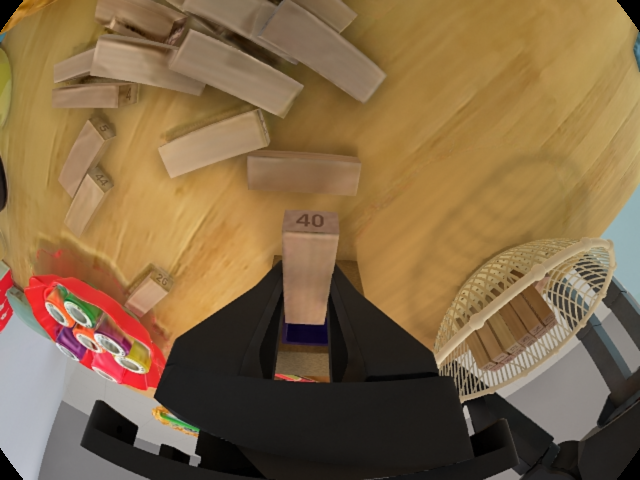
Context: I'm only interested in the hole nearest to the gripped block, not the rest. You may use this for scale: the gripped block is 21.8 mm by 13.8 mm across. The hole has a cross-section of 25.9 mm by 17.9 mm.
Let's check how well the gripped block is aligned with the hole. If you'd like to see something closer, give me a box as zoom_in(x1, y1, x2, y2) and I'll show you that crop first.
zoom_in(170, 160, 400, 390)
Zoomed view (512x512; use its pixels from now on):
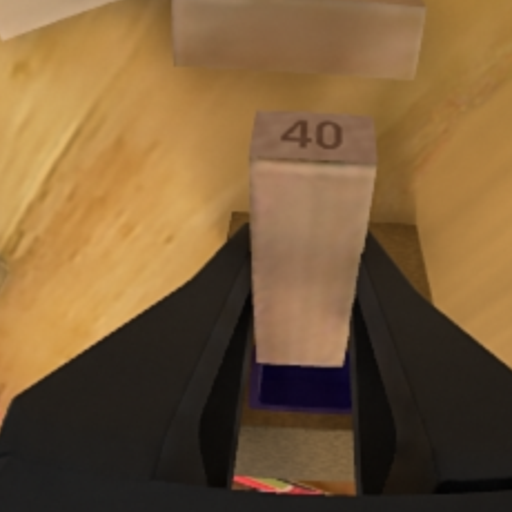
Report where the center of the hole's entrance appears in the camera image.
(310,378)
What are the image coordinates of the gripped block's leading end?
(300,343)
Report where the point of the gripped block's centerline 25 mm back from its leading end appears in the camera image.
(304,283)
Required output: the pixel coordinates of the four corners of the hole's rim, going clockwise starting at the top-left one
(261,348), (358,354), (362,409), (257,404)
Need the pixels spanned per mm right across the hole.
3.9
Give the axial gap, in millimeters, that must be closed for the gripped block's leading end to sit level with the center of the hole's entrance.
7 mm
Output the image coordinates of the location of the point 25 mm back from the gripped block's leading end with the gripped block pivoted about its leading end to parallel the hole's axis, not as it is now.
(308,272)
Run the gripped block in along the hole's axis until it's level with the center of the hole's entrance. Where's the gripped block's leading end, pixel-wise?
(298,359)
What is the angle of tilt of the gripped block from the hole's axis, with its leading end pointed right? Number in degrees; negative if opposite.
1
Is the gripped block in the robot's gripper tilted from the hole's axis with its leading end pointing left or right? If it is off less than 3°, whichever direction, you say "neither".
neither
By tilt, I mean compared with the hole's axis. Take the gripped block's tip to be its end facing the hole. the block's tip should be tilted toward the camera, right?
yes
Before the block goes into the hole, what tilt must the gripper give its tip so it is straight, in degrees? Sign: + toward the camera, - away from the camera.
+8°
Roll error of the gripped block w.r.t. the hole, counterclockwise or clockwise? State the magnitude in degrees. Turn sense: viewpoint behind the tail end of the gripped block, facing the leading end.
0°
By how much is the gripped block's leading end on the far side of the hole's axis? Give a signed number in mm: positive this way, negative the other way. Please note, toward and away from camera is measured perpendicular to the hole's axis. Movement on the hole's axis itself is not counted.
6
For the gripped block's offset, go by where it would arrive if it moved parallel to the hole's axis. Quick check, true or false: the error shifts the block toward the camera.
False
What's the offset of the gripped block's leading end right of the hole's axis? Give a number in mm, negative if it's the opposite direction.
-4
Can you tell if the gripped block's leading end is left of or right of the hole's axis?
Left
